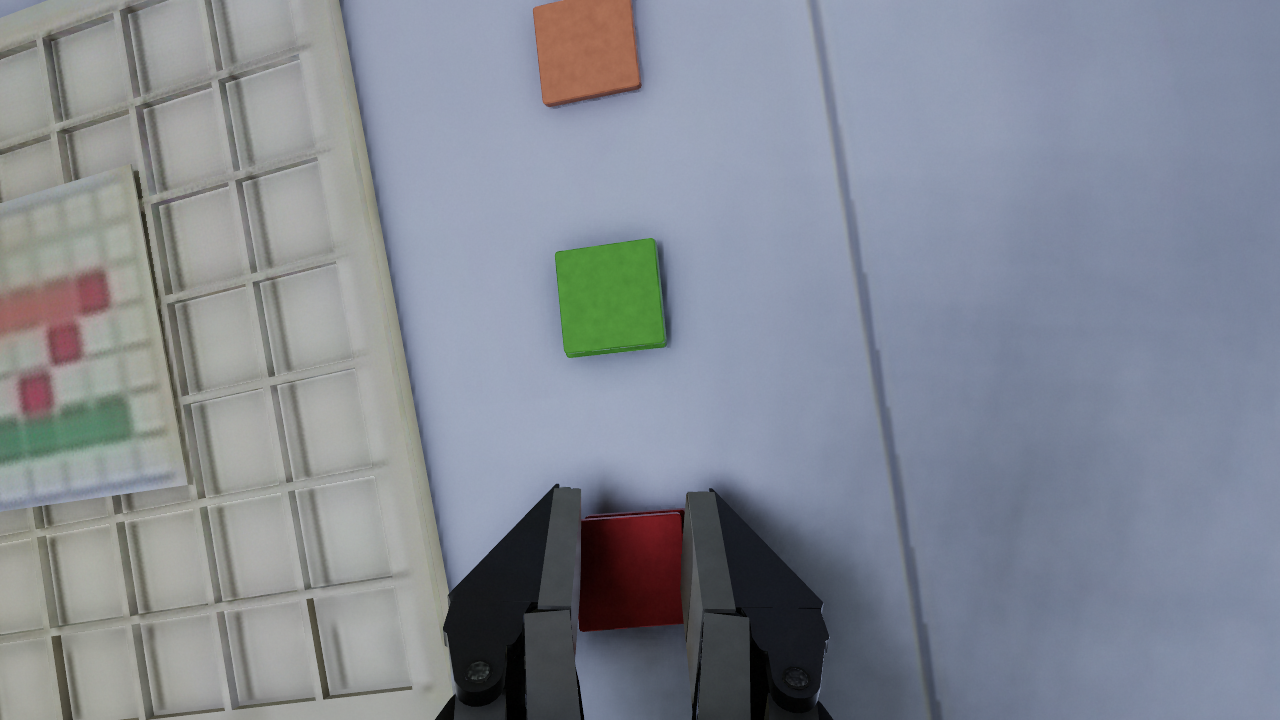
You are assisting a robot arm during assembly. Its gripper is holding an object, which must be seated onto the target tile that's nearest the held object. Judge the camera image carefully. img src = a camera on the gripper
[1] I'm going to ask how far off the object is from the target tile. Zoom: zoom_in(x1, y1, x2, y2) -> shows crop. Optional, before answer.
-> zoom_in(490, 450, 720, 680)
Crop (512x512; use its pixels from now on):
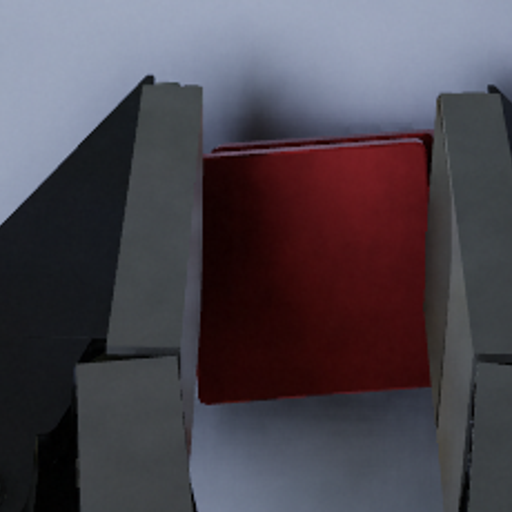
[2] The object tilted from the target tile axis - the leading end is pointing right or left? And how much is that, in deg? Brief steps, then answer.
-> Leading end at (312, 266)
10 mm back along its center line: (314, 289)
If it were straight, that would be at (288, 291)
The difference has a component of 24.7 px right
At about 9.62 px/mm, that's 24.7 / 9.62 = 2.6 mm
Its tail end leans asin(2.6 / 10) = 15° that way, so its leading end points left
So: 15 deg left
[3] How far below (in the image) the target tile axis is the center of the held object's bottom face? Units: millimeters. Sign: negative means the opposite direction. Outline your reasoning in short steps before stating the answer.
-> Leading end at (312, 266), target tile at (331, 257)
Gap along the axis ≈ 6.3 mm
Pushed straight on, it lands at (325, 252)
Its miss has a component of 4.5 px up in the image
Scale that way ≈ 9.09 px/mm
Offset = 4.5 / 9.09 = 0.5 mm
So: -0.5
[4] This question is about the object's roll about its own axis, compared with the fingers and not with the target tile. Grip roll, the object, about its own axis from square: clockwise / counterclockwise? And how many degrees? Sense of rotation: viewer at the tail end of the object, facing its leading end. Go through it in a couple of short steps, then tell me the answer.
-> Across its leading end, its midline runs from (191, 275) to (431, 257)
Square in the fingers, that would run from (191, 264) to (431, 268)
So it's rolled about 5° counterclockwise
So: 5 deg counterclockwise
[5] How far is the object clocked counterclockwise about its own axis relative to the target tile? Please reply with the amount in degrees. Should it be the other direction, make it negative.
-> -2
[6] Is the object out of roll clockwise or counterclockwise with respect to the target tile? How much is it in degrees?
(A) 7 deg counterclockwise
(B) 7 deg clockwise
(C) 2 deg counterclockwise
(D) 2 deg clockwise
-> D
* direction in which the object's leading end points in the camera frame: [-0.04, 0.05, 1.00]
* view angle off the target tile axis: 19 deg
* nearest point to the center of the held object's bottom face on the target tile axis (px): (318, 271)
